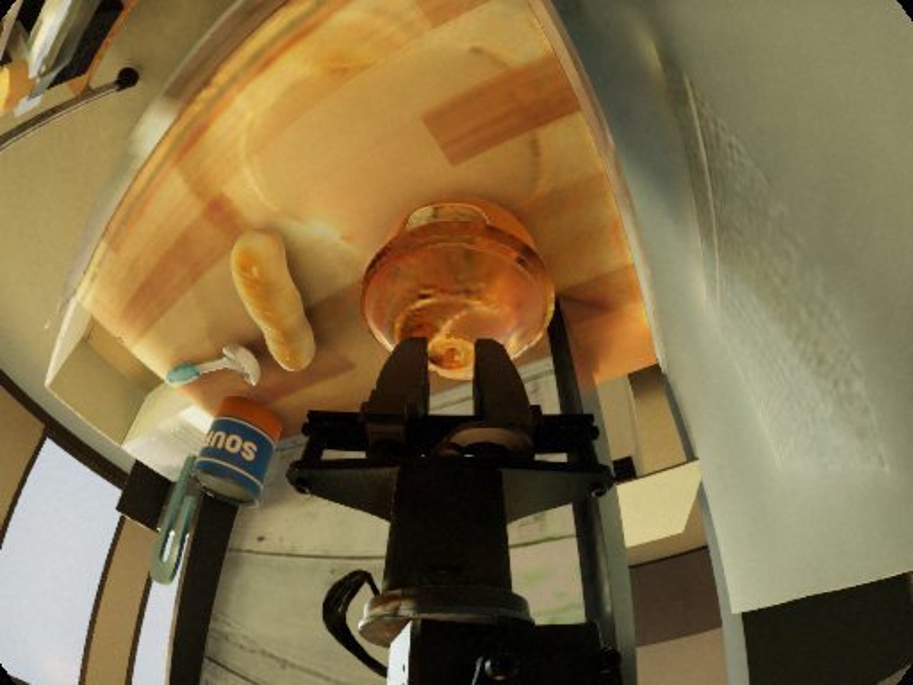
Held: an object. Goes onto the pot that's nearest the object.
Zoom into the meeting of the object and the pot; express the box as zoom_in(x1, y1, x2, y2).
zoom_in(270, 80, 590, 400)
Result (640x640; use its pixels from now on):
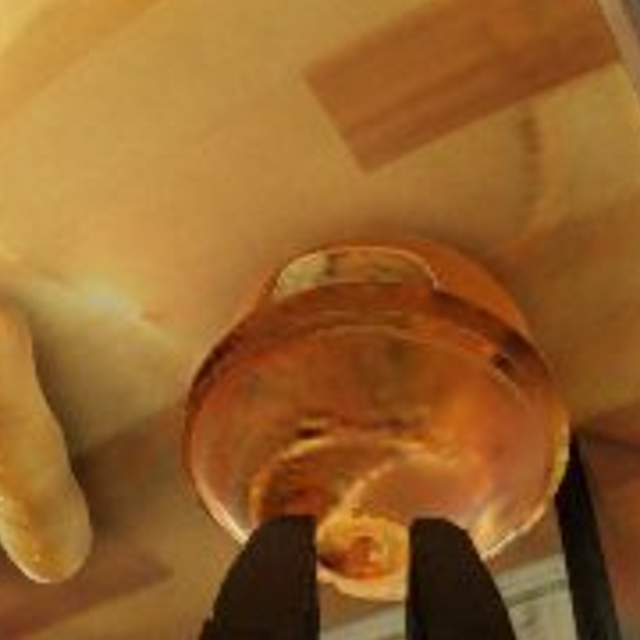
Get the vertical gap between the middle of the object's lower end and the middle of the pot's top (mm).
4.9 mm
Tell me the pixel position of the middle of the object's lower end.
(367, 468)
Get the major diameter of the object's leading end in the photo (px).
373 px
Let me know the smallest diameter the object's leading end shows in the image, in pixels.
271 px
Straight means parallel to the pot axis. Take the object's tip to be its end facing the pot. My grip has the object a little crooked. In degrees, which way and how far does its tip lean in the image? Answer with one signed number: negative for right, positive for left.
1.7°
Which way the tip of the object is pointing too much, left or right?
It points too much to the left.
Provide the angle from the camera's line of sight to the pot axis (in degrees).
40.1°
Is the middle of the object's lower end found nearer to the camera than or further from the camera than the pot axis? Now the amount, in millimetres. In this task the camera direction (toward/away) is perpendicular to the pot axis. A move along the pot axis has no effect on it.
nearer, 0.7 mm
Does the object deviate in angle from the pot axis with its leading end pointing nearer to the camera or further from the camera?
nearer
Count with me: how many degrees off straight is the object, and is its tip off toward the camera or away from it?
3.7 degrees, toward the camera.
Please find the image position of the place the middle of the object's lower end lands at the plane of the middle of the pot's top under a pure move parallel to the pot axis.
(368, 454)
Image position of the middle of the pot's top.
(374, 456)
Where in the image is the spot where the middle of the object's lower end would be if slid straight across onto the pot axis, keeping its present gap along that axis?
(373, 470)
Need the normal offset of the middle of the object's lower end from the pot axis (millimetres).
1.5 mm
